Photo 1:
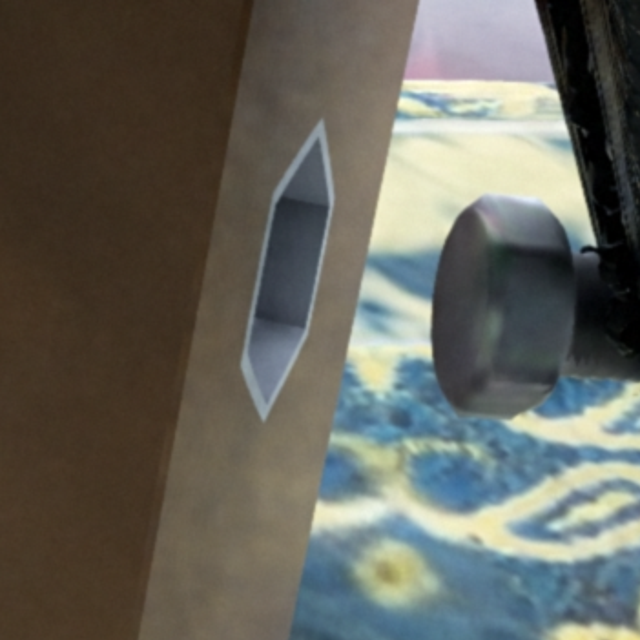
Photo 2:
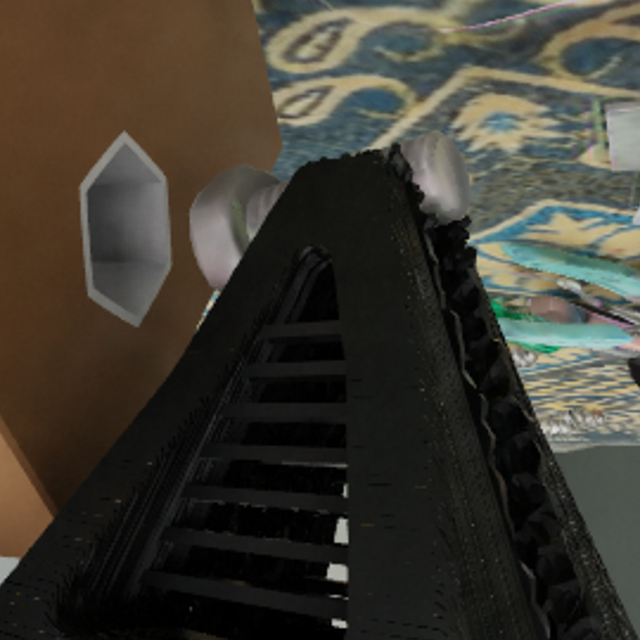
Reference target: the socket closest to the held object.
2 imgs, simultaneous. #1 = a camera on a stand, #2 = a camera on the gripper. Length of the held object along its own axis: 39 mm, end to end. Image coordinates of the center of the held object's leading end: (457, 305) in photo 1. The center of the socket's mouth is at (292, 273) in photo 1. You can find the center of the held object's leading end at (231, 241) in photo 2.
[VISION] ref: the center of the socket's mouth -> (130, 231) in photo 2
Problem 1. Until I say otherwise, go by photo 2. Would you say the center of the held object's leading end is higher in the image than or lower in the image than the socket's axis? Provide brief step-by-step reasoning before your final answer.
Leading end at (231, 241), socket at (130, 231)
Gap along the axis ≈ 16.8 mm
Pushed straight in, it lands at (133, 241)
Its miss has a component of 10.1 px down in the image
Scale that way ≈ 6.25 px/mm
Offset = 10.1 / 6.25 = 1.6 mm
=> Lower
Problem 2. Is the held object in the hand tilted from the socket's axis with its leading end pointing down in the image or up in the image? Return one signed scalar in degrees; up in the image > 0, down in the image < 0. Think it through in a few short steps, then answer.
Leading end at (231, 241)
30 mm back along its center line: (397, 190)
If it were straight, that would be at (423, 243)
The difference has a component of 50.7 px up in the image
At about 7.05 px/mm, that's 50.7 / 7.05 = 7.2 mm
Its rear end leans asin(7.2 / 30) = 14° that way, so its leading end points down in the image
=> -14
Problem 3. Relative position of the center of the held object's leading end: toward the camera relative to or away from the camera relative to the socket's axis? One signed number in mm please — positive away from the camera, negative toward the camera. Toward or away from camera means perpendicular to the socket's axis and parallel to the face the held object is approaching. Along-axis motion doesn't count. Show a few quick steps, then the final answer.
Photo 2: leading end at (231, 241), socket at (130, 231)
Photo 1: leading end at (457, 305), socket at (292, 273)
Let g be the gap along the axis, d the offset away from photo 2's camera, and s the offset downward in photo 2
s ≈ 1.6 mm
In photo 2 it looks 15.1 mm out along the axis: 0.88 g + 0.48 d = 15.1
In photo 1 it looks -0.3 mm across the axis (down is positive): 0.85 d - 0.53 s = -0.3
Solving: g = 16.8 mm, d = 0.6 mm
=> 0.6
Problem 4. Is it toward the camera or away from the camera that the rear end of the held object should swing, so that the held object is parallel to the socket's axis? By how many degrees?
18° away
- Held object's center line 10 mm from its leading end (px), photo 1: (556, 313)
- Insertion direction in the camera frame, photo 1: [-0.95, -0.22, 0.21]
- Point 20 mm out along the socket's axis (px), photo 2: (249, 231)
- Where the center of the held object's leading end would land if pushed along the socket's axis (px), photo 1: (289, 269)
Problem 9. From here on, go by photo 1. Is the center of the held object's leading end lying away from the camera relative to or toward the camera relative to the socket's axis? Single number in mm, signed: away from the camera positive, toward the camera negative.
-1.7
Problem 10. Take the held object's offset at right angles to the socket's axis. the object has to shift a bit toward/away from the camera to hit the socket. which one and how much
away, 1.7 mm
